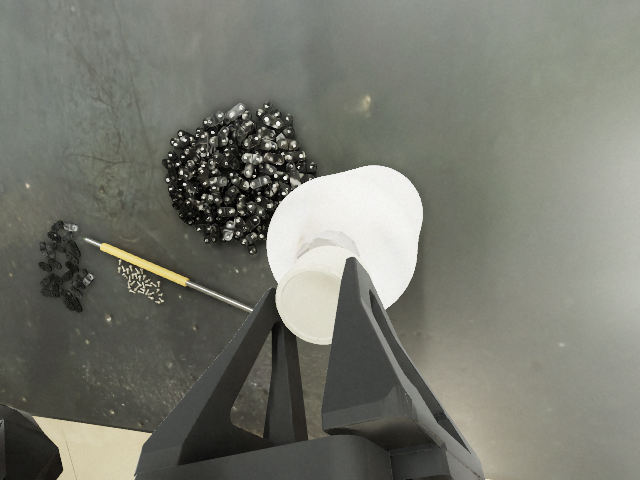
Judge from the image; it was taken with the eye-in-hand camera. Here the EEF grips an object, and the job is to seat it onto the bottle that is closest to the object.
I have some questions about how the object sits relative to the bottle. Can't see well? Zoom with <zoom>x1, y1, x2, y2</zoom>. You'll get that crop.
<zoom>240, 180, 430, 370</zoom>
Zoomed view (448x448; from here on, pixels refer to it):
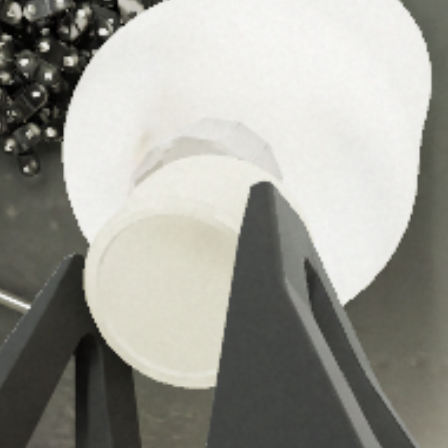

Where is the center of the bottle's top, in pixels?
[194, 206]

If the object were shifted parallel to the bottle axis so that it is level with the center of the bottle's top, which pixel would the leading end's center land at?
[234, 223]

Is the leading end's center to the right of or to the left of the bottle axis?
right

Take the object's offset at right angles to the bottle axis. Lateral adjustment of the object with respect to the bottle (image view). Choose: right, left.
Left

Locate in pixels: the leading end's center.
[216, 248]

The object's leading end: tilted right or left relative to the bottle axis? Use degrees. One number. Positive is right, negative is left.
1

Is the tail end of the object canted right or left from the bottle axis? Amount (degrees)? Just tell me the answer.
left, 1°

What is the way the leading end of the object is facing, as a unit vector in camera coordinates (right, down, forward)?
[0.30, -0.23, 0.93]

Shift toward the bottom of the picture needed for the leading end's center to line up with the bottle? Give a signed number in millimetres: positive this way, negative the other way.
-3.1

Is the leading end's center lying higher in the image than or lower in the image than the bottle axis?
lower

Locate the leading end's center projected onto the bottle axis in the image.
[173, 229]

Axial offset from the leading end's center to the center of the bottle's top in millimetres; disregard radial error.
16.2 mm
